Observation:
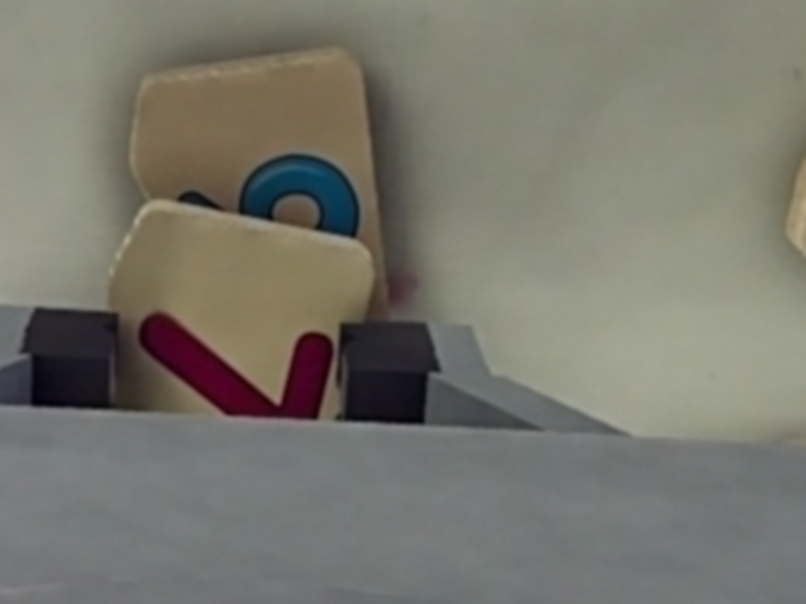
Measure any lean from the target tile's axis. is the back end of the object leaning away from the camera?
no

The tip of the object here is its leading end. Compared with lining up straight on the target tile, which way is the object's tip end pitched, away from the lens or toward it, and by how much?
Away from the lens, 6°

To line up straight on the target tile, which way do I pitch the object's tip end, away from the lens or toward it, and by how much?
Toward the lens, 6°

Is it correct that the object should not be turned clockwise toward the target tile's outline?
Yes

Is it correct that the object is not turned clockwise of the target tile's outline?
No

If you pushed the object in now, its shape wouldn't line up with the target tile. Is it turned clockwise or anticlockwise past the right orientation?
It's turned clockwise past it.

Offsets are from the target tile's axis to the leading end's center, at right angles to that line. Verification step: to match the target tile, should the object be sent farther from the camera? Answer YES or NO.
NO

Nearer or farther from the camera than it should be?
farther

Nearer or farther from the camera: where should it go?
nearer

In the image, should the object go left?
No

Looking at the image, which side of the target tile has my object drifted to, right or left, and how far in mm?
Left, 4 mm

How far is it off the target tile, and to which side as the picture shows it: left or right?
4 mm to the left

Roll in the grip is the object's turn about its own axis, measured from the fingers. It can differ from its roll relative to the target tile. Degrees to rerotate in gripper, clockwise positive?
-10°
